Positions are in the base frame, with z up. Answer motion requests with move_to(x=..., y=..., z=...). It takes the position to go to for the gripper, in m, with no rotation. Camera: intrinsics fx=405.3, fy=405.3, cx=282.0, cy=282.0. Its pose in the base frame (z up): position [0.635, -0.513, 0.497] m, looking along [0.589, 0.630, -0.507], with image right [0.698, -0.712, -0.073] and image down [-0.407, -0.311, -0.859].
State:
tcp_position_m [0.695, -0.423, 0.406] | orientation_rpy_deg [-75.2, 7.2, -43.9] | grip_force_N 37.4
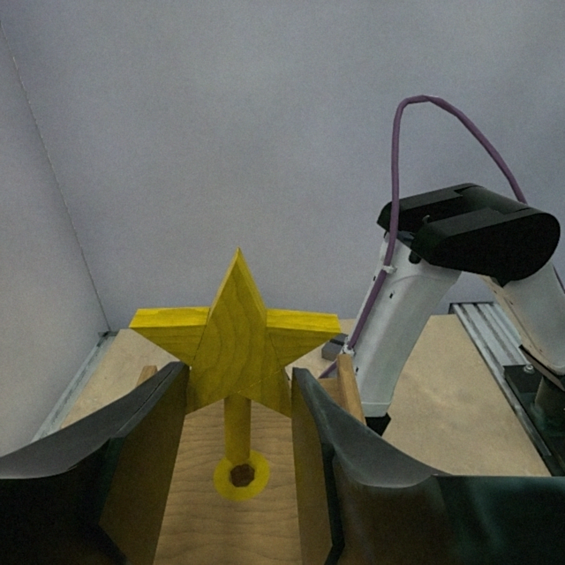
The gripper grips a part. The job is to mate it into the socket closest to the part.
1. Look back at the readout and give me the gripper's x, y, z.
[0.695, -0.423, 0.406]

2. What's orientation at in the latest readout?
[-75.2, 7.2, -43.9]

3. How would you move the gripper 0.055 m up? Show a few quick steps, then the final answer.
Now at [0.695, -0.423, 0.406]
Move by [0.000, 0.000, 0.055]
x: 0.695 + 0.000 = 0.695
y: -0.423 + 0.000 = -0.423
z: 0.406 + 0.055 = 0.461
=> move_to(x=0.695, y=-0.423, z=0.461)
